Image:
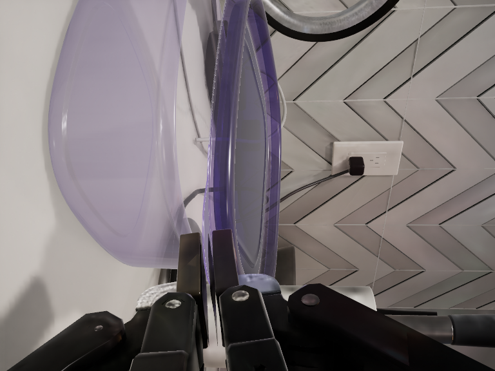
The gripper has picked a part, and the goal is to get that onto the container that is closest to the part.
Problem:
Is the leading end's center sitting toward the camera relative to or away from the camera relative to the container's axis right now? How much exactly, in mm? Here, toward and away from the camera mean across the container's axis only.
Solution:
Unclear from this view: somewhere between 10 mm toward and 5 mm away. I'd look again from closer, or from another side.
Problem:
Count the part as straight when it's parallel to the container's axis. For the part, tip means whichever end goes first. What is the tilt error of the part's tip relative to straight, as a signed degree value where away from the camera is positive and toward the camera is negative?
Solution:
+5°
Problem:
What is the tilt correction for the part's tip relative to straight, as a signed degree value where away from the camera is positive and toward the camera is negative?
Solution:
-5°
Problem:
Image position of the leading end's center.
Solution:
[248, 158]
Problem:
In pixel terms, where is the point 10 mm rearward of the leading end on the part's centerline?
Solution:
[265, 158]
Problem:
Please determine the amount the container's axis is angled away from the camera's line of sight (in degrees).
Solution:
81
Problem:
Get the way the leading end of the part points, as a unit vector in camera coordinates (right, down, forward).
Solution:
[-0.98, 0.00, 0.18]
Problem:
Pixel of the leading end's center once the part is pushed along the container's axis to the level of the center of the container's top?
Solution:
[215, 159]
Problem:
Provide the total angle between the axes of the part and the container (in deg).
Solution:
5
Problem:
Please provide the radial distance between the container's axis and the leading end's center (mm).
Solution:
21
